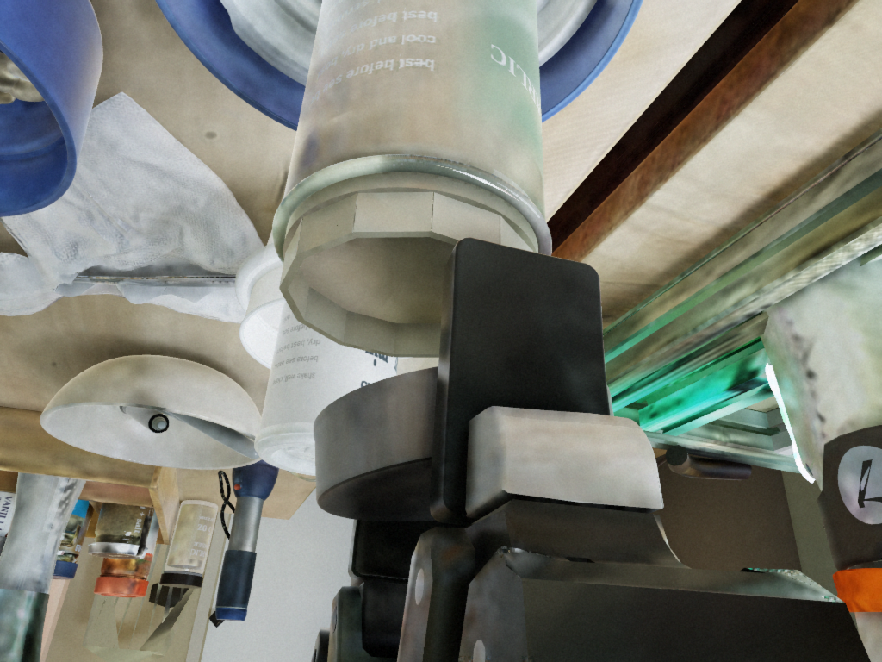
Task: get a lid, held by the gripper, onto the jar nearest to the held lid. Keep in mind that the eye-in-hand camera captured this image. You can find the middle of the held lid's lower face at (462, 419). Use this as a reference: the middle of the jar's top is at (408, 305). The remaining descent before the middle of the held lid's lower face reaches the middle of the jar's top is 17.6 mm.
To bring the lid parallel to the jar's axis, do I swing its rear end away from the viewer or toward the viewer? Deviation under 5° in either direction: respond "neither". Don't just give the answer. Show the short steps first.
Leading end at (462, 419)
10 mm back along its center line: (469, 477)
If it were straight, that would be at (460, 477)
The difference has a component of 0.4 px away from the viewer
At about 1.61 px/mm, that's 0.4 / 1.61 = 0.2 mm
Its rear end leans asin(0.2 / 10) = 1° that way, so its leading end points toward the viewer
Answer: neither
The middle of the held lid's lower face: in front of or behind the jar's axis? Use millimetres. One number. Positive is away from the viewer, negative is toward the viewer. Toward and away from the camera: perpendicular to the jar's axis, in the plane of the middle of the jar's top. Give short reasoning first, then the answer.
Leading end at (462, 419), jar at (408, 305)
Gap along the axis ≈ 17.6 mm
Pushed straight on, it lands at (464, 327)
Its miss has a component of 19.6 px away from the viewer
Scale that way ≈ 2.69 px/mm
Offset = 19.6 / 2.69 = 7.3 mm
Answer: 7.3
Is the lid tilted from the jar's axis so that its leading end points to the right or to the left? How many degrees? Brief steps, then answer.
Leading end at (462, 419)
10 mm back along its center line: (469, 477)
If it were straight, that would be at (460, 477)
The difference has a component of 9.3 px to the right
At about 6.1 px/mm, that's 9.3 / 6.1 = 1.5 mm
Its rear end leans asin(1.5 / 10) = 9° that way, so its leading end points to the left
Answer: left, 9°
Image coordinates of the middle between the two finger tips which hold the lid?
(457, 332)
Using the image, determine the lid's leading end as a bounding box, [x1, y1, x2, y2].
[313, 359, 609, 459]
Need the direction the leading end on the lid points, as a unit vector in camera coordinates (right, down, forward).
[-0.11, -0.89, 0.43]
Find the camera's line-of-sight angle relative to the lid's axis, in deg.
72°
